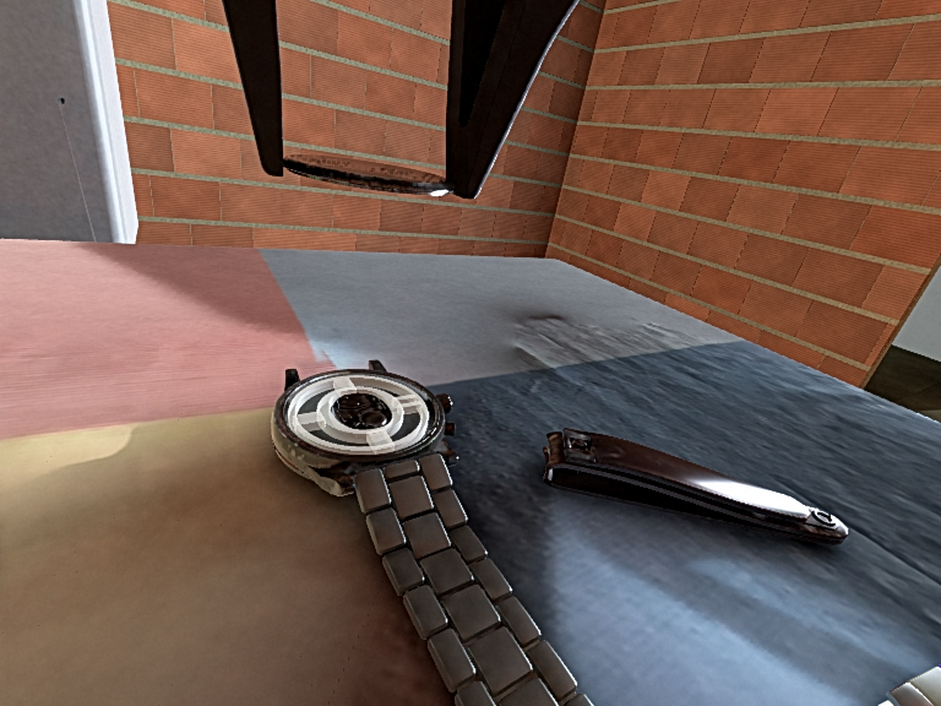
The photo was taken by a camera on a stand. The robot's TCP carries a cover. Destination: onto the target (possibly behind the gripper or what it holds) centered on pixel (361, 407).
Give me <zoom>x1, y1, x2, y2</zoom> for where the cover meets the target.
<zoom>130, 90, 600, 560</zoom>
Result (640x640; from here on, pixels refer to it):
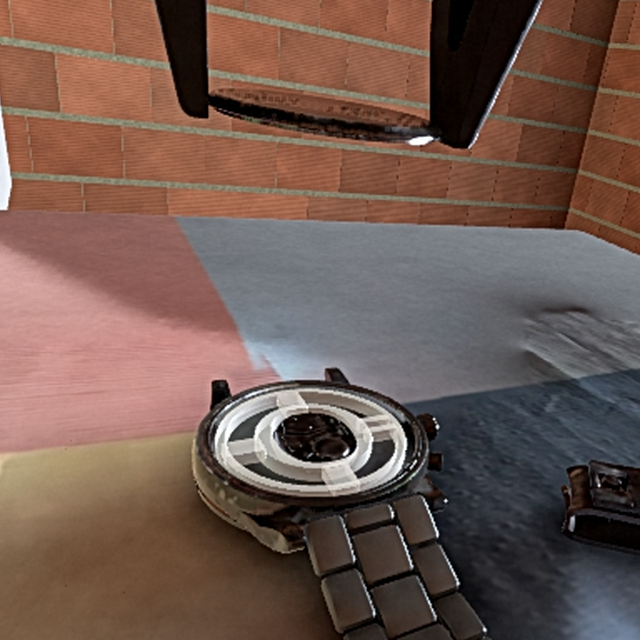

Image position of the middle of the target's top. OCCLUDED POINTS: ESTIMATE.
(314, 432)

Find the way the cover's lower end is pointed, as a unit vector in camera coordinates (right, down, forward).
[-0.16, 0.89, 0.43]

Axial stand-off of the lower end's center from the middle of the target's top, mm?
56.0 mm

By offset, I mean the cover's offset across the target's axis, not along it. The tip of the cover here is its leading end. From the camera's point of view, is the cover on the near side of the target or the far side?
The far side.

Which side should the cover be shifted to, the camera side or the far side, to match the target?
The camera side, 10.2 mm.

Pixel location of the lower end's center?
(328, 122)

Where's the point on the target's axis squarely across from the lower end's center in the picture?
(337, 129)

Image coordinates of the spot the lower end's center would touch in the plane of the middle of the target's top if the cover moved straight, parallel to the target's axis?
(309, 404)

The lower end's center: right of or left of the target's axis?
Left

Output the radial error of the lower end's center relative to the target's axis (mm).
10.3 mm
